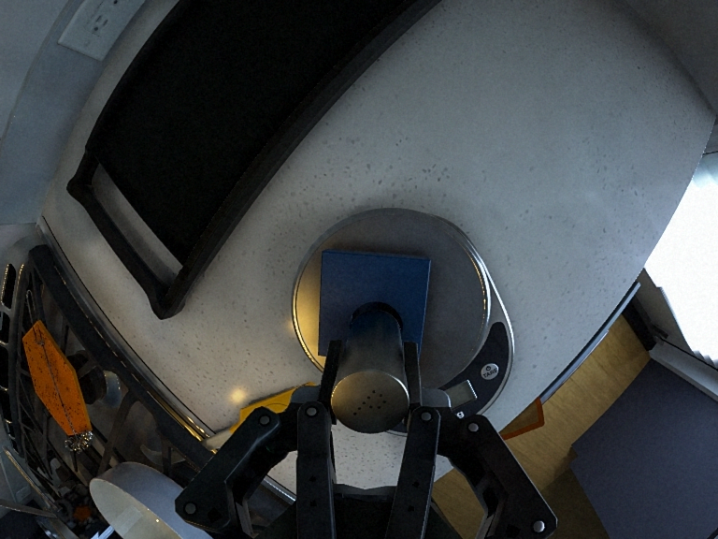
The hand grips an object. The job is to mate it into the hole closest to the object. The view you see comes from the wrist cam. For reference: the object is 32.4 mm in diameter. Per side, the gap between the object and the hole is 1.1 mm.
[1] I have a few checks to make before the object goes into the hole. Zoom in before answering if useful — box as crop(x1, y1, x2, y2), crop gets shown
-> crop(300, 270, 470, 440)
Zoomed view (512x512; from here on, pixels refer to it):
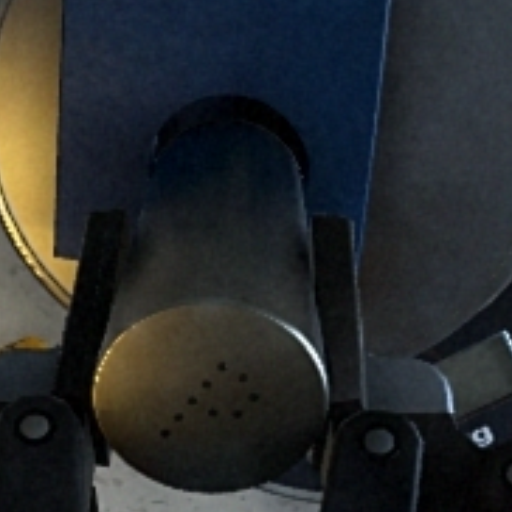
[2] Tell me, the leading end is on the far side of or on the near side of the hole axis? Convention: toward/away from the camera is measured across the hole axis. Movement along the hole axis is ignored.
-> far side
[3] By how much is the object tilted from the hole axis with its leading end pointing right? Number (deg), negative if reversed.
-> -3
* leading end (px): [225, 191]
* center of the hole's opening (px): [227, 173]
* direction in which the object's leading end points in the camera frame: [0.07, -0.16, 0.98]
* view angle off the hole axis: 19°
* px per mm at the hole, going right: 4.7
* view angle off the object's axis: 21°
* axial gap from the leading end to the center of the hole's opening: 0.004 m
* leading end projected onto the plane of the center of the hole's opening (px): [227, 184]
